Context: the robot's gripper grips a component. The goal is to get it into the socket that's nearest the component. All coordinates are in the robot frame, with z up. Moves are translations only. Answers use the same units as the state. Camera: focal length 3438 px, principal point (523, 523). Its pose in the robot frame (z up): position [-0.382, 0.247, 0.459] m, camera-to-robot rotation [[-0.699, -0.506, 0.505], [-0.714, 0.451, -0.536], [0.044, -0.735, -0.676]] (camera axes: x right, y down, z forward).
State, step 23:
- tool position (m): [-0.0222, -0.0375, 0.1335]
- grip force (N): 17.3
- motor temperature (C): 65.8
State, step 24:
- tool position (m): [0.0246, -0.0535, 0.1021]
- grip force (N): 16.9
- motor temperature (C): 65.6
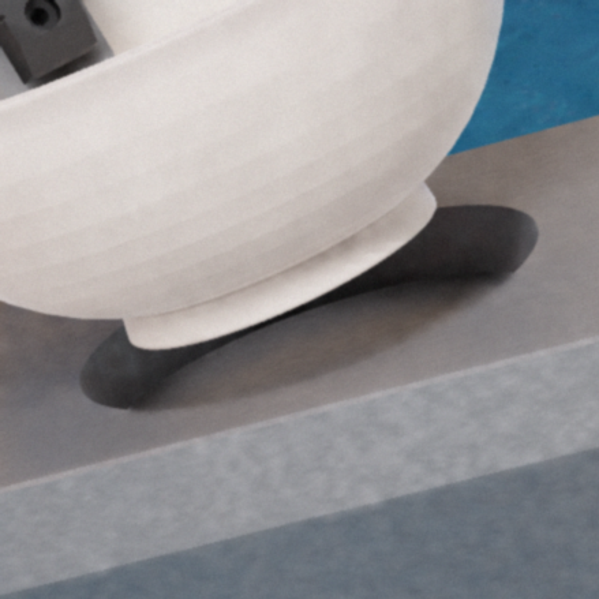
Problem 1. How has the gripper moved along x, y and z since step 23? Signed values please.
[0.0468, -0.0160, -0.0314]
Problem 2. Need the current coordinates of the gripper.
[0.0246, -0.0535, 0.1021]
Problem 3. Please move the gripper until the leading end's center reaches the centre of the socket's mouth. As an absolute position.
[0.0167, -0.0522, 0.1008]
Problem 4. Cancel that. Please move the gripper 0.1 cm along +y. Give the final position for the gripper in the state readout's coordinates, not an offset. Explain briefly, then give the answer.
Now at [0.0246, -0.0535, 0.1021]
Move by [0.0000, 0.0010, 0.0000]
x: 0.0246 + 0.0000 = 0.0246
y: -0.0535 + 0.0010 = -0.0525
z: 0.1021 + 0.0000 = 0.1021
Answer: [0.0246, -0.0525, 0.1021]
